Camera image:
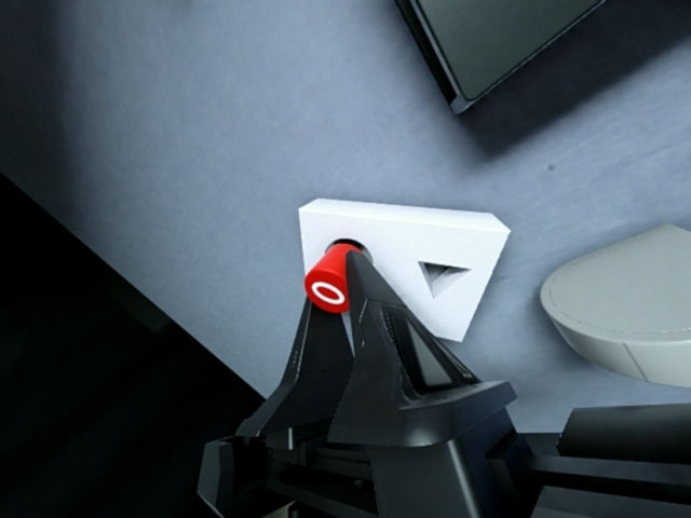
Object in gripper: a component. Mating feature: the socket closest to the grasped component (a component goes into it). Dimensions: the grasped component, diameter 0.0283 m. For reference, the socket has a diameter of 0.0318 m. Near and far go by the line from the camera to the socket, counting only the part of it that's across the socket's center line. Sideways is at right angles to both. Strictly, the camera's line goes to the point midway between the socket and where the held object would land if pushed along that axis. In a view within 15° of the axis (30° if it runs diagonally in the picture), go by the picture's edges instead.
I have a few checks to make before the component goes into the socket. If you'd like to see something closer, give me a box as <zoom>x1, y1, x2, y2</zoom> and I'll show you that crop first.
<zoom>280, 210, 390, 320</zoom>
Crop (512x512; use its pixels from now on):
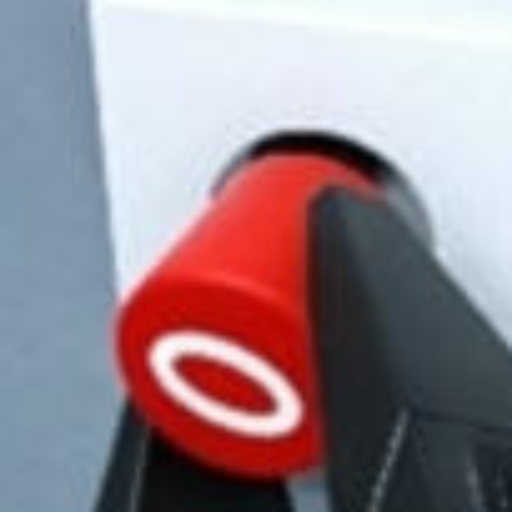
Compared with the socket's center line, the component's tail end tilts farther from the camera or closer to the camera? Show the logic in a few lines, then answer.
If it were straight, the component would be seen about 34° from end-on
It's seen about 38° from end-on
Its tail end leans 38 - 34 = 4° farther from the camera, so its leading end points closer to the camera
Final answer: Farther
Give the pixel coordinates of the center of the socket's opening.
[317, 238]
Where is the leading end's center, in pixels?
[313, 248]
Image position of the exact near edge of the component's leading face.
[359, 169]
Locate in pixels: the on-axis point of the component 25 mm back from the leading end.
[237, 365]
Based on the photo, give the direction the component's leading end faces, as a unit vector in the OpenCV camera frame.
[0.35, -0.50, 0.79]
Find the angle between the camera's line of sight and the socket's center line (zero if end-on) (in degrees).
34°
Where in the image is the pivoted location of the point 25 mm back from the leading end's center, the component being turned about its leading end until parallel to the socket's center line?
[248, 359]
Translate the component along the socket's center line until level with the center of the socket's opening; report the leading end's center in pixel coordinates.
[320, 237]
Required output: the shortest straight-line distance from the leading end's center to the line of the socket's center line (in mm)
0.4 mm
